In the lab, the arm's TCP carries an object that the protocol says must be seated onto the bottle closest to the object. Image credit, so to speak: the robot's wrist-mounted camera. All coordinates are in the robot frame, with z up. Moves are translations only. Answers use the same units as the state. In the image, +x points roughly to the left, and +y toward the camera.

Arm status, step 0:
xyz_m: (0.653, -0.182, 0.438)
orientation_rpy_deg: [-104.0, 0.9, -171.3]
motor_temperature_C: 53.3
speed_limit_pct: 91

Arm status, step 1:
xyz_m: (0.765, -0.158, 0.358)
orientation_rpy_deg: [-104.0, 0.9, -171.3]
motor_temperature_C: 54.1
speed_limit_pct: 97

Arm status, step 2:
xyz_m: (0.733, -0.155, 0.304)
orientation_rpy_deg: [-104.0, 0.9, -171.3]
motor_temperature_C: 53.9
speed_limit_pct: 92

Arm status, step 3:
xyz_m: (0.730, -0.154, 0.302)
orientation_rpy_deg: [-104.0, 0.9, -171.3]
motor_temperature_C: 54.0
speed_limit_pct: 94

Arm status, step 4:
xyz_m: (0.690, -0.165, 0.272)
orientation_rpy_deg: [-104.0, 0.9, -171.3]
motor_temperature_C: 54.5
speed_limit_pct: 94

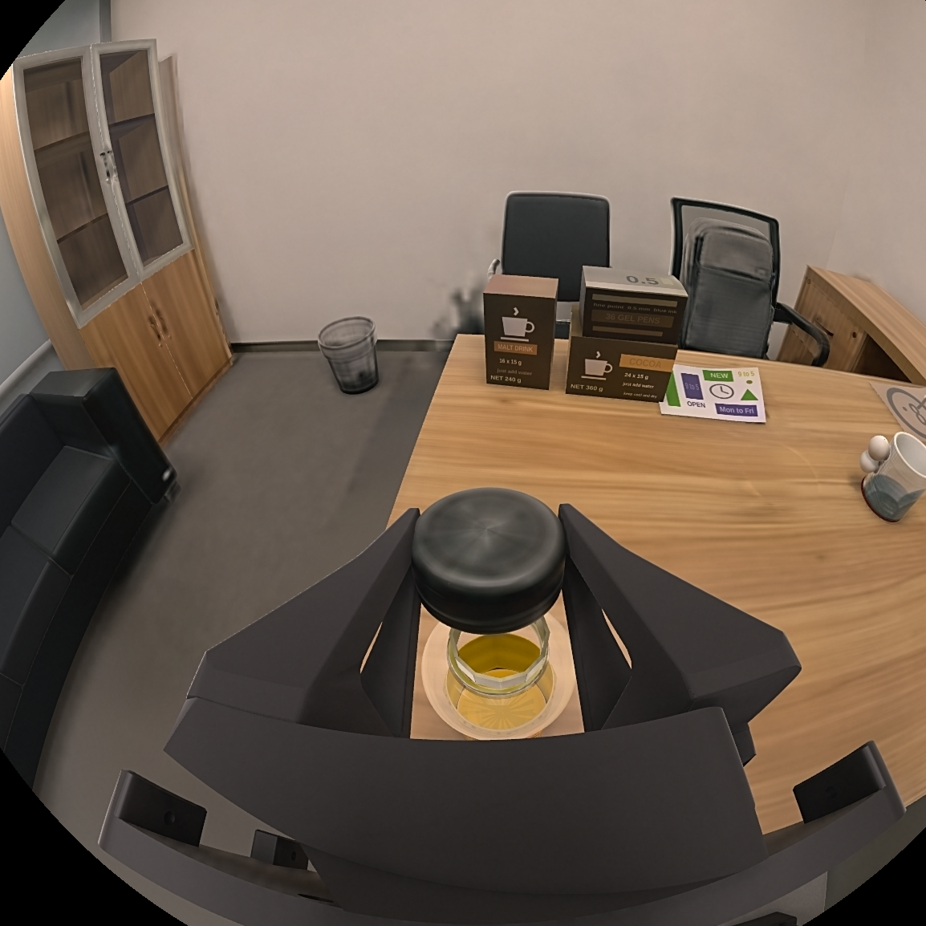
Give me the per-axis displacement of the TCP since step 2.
(-0.043, -0.010, -0.032)
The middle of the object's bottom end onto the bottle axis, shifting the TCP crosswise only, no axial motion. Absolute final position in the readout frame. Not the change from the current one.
(0.687, -0.160, 0.272)
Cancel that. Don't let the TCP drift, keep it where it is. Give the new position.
(0.690, -0.165, 0.272)
